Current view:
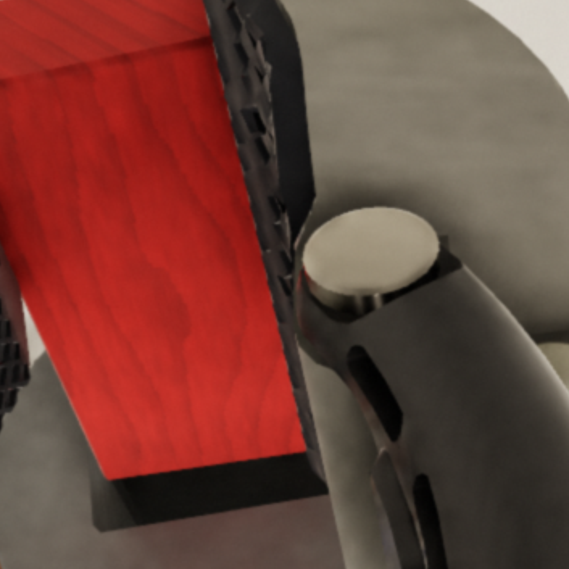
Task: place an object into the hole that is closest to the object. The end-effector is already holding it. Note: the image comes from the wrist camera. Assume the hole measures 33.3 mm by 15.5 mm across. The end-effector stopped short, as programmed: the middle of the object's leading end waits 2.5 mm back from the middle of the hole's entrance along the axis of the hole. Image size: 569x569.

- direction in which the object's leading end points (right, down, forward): [0.25, 0.68, 0.69]
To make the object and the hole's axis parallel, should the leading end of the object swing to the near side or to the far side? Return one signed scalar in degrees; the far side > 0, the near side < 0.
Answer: 10
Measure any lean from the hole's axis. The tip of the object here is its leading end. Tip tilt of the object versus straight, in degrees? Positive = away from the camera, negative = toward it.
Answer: -10°
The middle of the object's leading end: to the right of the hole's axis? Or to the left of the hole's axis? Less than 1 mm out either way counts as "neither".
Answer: neither
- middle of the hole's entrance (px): x=213, y=457
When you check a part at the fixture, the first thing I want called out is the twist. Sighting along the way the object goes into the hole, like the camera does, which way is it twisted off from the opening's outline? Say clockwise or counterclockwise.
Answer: clockwise
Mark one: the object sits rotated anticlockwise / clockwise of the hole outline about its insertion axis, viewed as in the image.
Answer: clockwise
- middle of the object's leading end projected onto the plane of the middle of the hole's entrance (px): x=214, y=460
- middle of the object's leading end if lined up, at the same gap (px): x=209, y=449
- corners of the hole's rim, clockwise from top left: x=85, y=427, x=330, y=382, x=352, y=490, x=93, y=533
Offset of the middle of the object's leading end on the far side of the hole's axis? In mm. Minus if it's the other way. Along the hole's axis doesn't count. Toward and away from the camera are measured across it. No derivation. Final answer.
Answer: -0.4
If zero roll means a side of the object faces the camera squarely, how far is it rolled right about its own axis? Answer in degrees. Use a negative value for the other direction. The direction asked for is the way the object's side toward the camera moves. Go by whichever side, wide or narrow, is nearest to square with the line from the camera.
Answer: -10
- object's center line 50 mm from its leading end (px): x=122, y=164
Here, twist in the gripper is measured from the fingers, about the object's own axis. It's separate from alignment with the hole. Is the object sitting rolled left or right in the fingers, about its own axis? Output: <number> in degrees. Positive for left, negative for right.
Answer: 1
